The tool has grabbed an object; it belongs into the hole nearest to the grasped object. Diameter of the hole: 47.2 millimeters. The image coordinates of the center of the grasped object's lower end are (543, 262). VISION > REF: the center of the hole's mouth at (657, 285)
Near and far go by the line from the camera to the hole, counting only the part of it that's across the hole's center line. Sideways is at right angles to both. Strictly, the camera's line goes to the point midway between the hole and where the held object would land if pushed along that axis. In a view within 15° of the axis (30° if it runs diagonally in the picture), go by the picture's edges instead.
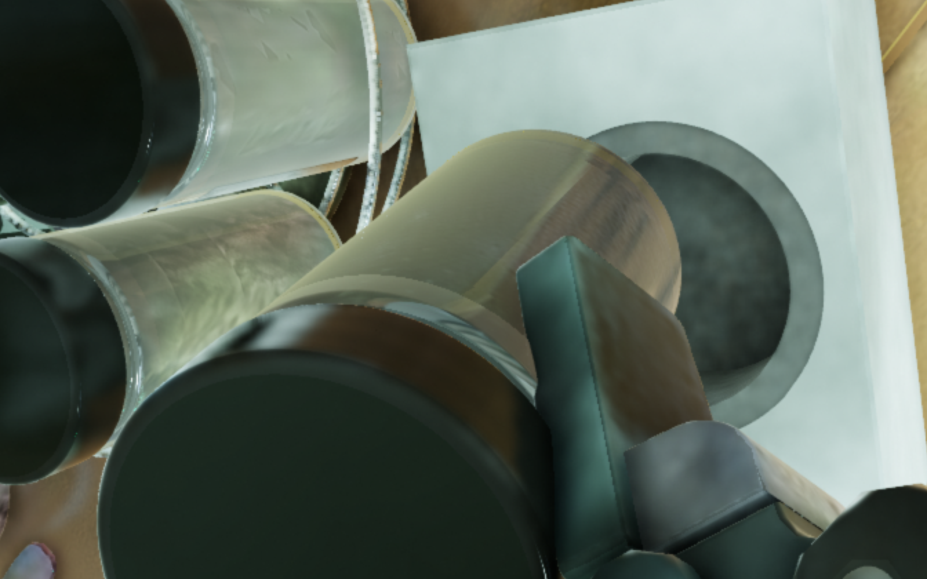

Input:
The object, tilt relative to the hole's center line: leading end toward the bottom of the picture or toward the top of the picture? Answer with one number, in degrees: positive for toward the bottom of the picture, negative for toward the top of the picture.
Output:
-12
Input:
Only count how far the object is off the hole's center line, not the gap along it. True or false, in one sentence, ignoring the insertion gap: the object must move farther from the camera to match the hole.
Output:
False, it must not move farther from the camera.
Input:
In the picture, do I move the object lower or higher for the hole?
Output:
Move it lower in the picture.
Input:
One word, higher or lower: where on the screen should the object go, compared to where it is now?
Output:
lower
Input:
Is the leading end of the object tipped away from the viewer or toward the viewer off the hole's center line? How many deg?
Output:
away, 5°
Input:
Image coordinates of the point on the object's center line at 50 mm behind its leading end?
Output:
(448, 395)
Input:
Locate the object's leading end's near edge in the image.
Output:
(659, 194)
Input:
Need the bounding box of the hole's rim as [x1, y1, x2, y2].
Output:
[537, 153, 789, 411]
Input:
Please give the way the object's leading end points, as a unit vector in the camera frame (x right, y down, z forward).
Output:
[0.28, -0.31, 0.91]
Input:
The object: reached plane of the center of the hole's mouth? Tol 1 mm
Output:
no
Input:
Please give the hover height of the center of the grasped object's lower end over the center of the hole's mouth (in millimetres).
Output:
31.5 mm
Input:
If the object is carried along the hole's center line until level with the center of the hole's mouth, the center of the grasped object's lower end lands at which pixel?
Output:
(613, 230)
